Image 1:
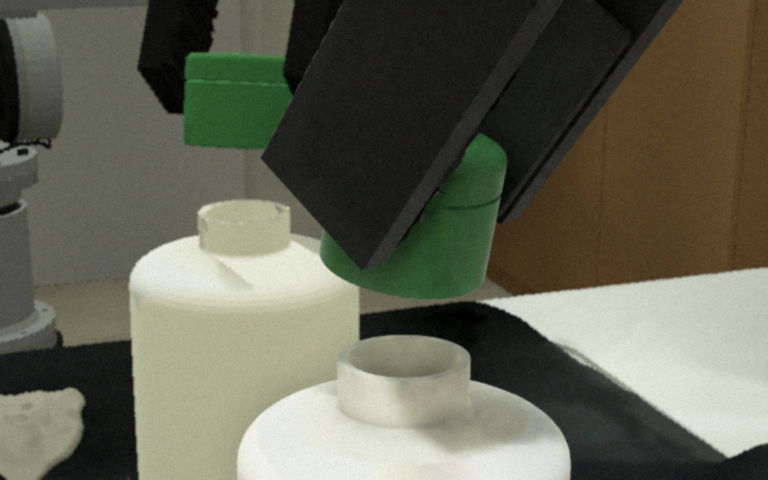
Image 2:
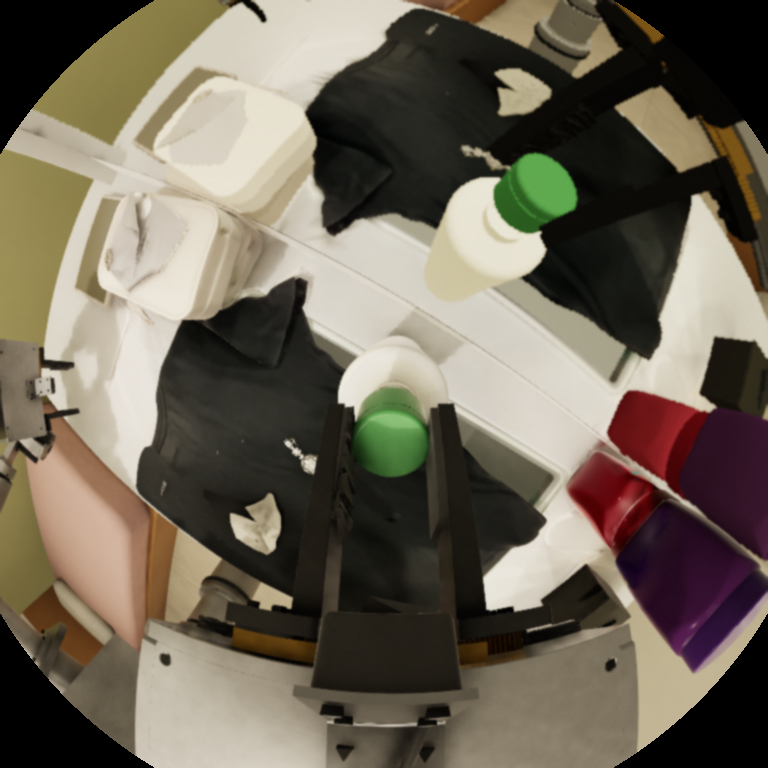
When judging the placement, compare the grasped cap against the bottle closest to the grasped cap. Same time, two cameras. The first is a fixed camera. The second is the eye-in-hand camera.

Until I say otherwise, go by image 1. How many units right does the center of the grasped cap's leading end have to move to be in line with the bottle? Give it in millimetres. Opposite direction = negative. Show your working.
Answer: Leading end at (402, 264), bottle at (403, 356)
Gap along the axis ≈ 18.8 mm
Pushed straight on, it lands at (401, 356)
Its miss has a component of 2.1 px left
Scale that way ≈ 5.11 px/mm
Offset = 2.1 / 5.11 = 0.4 mm
=> 0.4
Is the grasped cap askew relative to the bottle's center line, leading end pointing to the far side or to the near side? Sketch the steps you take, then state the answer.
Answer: If it were straight, the grasped cap would be seen about 73° from end-on
It's seen about 68° from end-on
Its rear end leans 73 - 68 = 5° to the near side, so its leading end points to the far side
=> far side
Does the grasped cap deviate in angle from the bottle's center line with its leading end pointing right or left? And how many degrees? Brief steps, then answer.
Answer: Leading end at (402, 264)
10 mm back along its center line: (410, 216)
If it were straight, that would be at (402, 214)
The difference has a component of 7.8 px right
At about 5.29 px/mm, that's 7.8 / 5.29 = 1.5 mm
Its rear end leans asin(1.5 / 10) = 9° that way, so its leading end points left
=> 9° left
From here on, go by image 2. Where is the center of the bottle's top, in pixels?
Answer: (393, 408)
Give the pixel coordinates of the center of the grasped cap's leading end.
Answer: (391, 418)
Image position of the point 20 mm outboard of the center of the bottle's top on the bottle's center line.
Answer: (392, 419)
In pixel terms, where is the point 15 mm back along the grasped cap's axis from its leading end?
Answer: (391, 434)
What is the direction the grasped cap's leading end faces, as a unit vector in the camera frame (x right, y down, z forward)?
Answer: [0.03, -0.35, 0.93]
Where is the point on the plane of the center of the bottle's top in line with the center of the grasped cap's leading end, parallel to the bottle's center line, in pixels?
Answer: (392, 408)
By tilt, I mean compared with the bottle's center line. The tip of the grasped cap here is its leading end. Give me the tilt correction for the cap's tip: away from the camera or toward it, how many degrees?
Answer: Away from the camera, 10°
